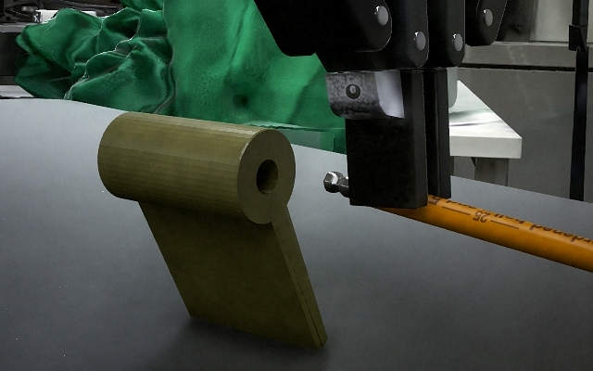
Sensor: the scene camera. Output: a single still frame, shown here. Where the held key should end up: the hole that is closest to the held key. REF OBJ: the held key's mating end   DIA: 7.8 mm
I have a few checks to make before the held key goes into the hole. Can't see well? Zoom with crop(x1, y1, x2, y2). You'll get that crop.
crop(210, 90, 350, 230)
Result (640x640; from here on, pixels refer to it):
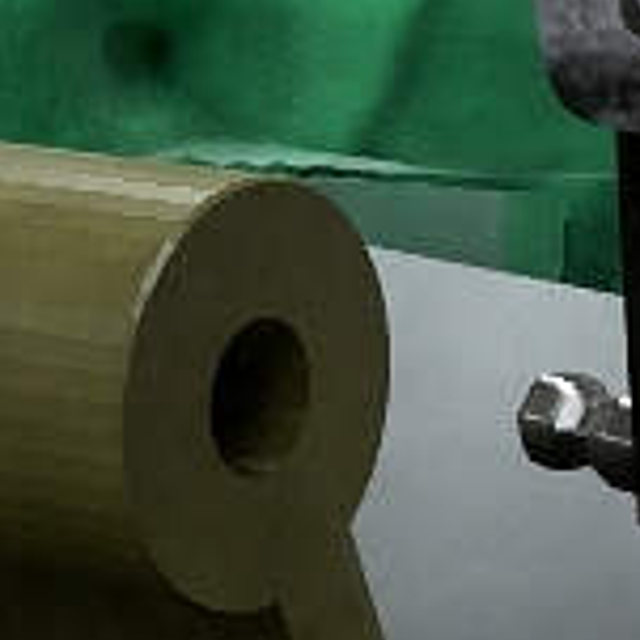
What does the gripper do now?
Tilt the held key's tail end 6° up in the image, pivoting on its leading end. Move the held key 1.7 mm down in the image and 2.9 mm farther from the camera. Then guide it straight in.
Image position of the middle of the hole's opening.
[260, 397]
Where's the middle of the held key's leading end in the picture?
[538, 413]
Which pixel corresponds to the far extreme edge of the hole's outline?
[309, 404]
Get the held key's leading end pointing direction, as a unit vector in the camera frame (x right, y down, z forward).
[-0.79, -0.23, 0.57]
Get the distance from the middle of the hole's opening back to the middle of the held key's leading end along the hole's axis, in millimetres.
23.9
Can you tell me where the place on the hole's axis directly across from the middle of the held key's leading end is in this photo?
[559, 444]
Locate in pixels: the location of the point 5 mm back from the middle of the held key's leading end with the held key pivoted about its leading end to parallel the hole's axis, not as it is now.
[604, 423]
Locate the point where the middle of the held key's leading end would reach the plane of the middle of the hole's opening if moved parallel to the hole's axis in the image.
[238, 367]
